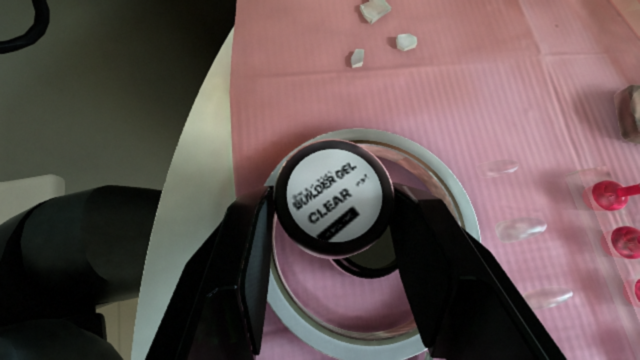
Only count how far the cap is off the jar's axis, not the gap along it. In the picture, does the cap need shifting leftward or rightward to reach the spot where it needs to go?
It needs shifting rightward.
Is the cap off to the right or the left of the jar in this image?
The left
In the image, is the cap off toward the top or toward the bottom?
Top
